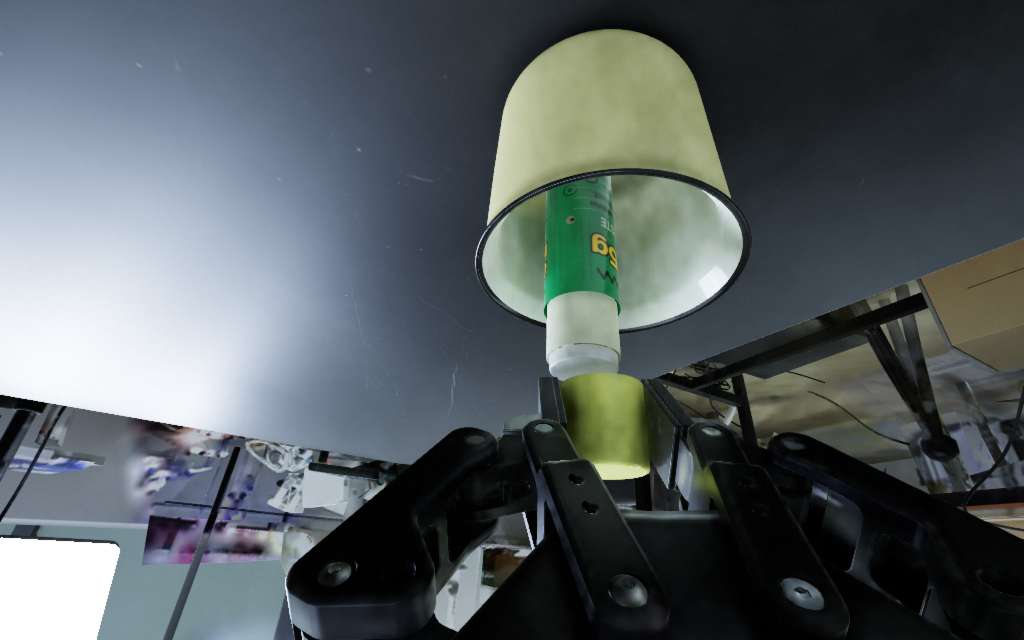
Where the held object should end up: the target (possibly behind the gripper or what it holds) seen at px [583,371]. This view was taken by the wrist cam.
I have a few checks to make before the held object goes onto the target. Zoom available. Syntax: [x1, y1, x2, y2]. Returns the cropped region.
[490, 330, 670, 510]
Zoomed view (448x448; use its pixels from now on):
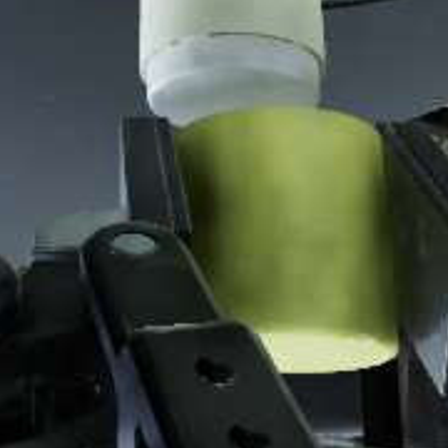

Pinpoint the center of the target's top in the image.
(232, 104)

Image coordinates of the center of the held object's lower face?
(274, 144)

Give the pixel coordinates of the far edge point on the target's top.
(234, 136)

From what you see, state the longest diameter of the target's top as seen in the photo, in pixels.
172

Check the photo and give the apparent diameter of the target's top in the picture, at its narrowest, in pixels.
67

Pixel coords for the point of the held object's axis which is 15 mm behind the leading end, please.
(278, 245)

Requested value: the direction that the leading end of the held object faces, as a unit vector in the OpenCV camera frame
[0.05, -0.88, 0.47]

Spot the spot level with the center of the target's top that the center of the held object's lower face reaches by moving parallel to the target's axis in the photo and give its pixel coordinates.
(273, 117)

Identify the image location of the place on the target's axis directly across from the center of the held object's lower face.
(233, 131)

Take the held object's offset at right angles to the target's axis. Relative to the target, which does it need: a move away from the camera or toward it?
toward

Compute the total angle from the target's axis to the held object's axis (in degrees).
1

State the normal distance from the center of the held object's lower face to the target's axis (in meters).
0.0077
